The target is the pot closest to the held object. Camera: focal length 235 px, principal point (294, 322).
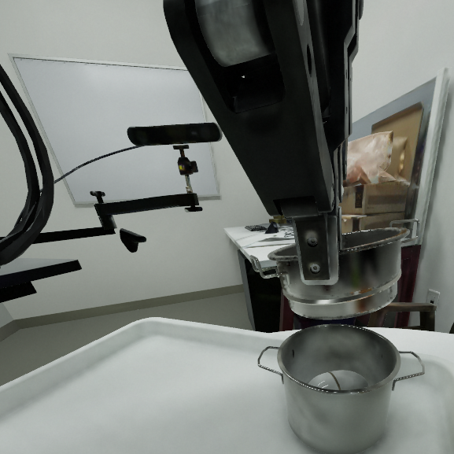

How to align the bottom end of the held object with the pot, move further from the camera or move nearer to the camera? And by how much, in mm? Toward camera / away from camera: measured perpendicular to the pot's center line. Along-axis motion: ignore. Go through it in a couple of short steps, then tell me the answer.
Leading end at (340, 299), pot at (336, 350)
Gap along the axis ≈ 37.5 mm
Pushed straight in, it lands at (339, 339)
Its miss has a component of 11.3 px further from the camera
Scale that way ≈ 0.64 px/mm
Offset = 11.3 / 0.64 = 17.7 mm
So: nearer, 17.7 mm
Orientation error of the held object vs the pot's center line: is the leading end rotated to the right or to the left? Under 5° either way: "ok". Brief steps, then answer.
Leading end at (340, 299)
10 mm back along its center line: (339, 287)
If it were straight, that would be at (341, 287)
The difference has a component of 1.7 px to the left
At about 1.3 px/mm, that's 1.7 / 1.3 = 1.3 mm
Its tail end leans asin(1.3 / 10) = 7° that way, so its leading end points to the right
So: right
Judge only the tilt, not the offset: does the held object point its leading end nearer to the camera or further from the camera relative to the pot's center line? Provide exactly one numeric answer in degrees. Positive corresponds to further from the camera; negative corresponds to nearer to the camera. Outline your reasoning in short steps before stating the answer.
If it were straight, the held object would be seen about 68° from end-on
It's seen about 70° from end-on
Its tail end leans 70 - 68 = 2° further from the camera, so its leading end points nearer to the camera
So: -2
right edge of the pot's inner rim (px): (395, 353)
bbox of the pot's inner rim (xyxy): [281, 325, 396, 389]
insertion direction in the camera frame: [0.06, 0.89, 0.45]
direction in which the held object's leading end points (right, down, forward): [0.19, 0.90, 0.40]
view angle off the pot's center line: 56°
